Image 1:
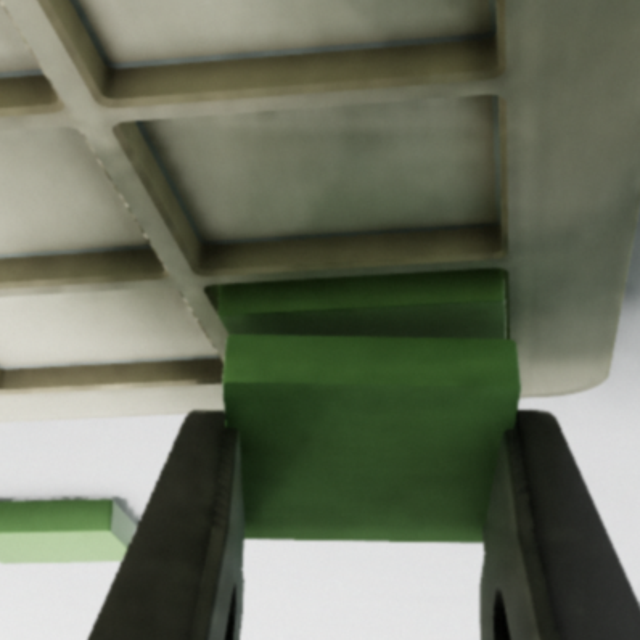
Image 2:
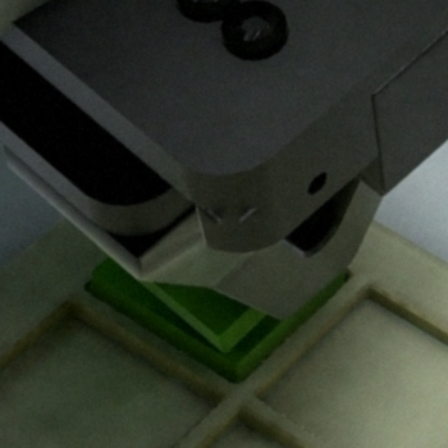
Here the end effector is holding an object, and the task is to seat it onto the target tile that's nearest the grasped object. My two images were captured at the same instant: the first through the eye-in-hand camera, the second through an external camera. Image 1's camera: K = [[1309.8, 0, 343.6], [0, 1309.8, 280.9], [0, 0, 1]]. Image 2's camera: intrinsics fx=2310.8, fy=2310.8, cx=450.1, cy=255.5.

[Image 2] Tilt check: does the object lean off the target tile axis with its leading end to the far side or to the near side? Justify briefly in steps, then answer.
Leading end at [226, 236]
10 mm back along its center line: [213, 199]
If it were straight, that would be at [231, 184]
The difference has a component of 14.1 px to the near side
At about 5.47 px/mm, that's 14.1 / 5.47 = 2.6 mm
Its tail end leans asin(2.6 / 10) = 15° that way, so its leading end points to the far side
So: Far side

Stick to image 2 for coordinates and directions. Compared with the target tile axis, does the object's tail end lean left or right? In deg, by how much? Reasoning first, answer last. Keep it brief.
Leading end at [226, 236]
10 mm back along its center line: [213, 199]
If it were straight, that would be at [231, 184]
The difference has a component of 15.9 px left
At about 7.7 px/mm, that's 15.9 / 7.7 = 2.1 mm
Its tail end leans asin(2.1 / 10) = 12° that way, so its leading end points right
So: 12° left

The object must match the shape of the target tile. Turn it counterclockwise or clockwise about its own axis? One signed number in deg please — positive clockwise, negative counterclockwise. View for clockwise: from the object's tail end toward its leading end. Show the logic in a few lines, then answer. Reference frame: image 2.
Across its leading end, its midline runs from [159, 299] to [292, 174]
Matched to the target tile, that would run from [169, 307] to [282, 167]
So it's rolled about 8° clockwise
So: -8
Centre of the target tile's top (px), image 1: [374, 356]
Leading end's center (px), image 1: [367, 421]
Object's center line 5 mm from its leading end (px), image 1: [367, 466]
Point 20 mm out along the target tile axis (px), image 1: [378, 568]
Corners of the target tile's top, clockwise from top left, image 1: [214, 315], [506, 299], [509, 391], [266, 403]
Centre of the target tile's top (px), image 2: [220, 265]
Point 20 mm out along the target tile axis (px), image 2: [229, 161]
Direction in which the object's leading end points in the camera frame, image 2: [0.08, 0.47, 0.88]
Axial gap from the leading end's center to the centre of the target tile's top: 6.4 mm
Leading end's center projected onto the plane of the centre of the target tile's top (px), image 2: [224, 268]
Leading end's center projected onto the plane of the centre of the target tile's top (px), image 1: [366, 356]
